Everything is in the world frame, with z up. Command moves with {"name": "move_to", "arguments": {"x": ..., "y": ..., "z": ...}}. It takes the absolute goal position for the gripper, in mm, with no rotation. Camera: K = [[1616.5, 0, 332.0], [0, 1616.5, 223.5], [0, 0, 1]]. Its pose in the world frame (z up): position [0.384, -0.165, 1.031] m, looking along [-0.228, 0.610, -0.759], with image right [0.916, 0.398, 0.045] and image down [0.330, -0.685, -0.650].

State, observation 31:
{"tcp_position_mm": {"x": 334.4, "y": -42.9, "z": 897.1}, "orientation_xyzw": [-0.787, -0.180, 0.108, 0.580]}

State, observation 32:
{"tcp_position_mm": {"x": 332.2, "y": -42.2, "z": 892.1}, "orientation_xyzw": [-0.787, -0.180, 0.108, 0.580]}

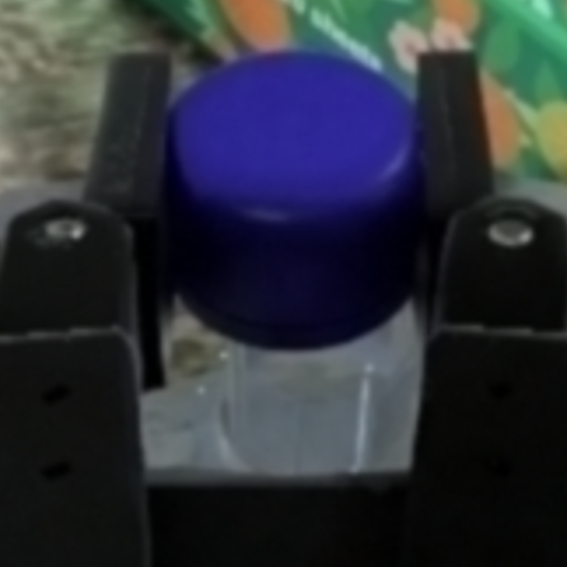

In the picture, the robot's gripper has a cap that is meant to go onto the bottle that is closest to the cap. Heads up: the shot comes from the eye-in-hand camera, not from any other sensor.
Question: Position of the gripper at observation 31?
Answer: {"x": 334.4, "y": -42.9, "z": 897.1}
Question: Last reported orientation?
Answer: [-0.787, -0.180, 0.108, 0.580]
